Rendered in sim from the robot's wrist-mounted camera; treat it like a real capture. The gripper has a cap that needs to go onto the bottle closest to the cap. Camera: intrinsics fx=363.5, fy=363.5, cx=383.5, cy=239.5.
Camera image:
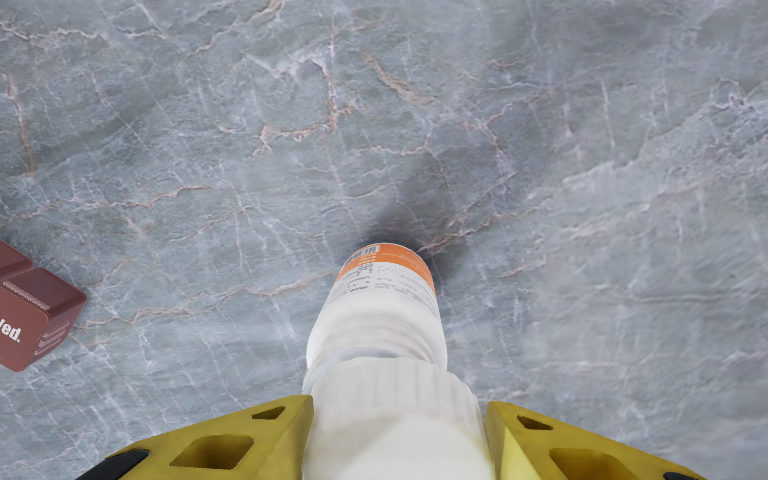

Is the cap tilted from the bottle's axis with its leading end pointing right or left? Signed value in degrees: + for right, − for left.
0
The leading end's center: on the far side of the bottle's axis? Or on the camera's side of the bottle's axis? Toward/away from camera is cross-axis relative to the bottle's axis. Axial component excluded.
far side
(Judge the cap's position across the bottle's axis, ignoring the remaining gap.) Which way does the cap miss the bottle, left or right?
right
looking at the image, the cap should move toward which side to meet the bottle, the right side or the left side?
the left side
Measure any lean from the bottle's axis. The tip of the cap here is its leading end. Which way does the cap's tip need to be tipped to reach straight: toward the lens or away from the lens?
Away from the lens, by 4°.
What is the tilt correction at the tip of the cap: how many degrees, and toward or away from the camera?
4° away from the camera
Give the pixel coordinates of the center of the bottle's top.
(370, 410)
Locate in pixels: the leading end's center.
(398, 426)
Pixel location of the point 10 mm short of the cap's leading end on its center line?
(397, 463)
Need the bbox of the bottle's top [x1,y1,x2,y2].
[299, 348, 440, 466]
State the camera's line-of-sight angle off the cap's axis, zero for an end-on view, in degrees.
48
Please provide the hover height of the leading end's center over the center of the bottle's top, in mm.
2
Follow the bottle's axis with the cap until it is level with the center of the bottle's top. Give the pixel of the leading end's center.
(398, 419)
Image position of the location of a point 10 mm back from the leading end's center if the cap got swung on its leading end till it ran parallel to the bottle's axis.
(397, 460)
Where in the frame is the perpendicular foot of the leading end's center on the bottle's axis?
(369, 417)
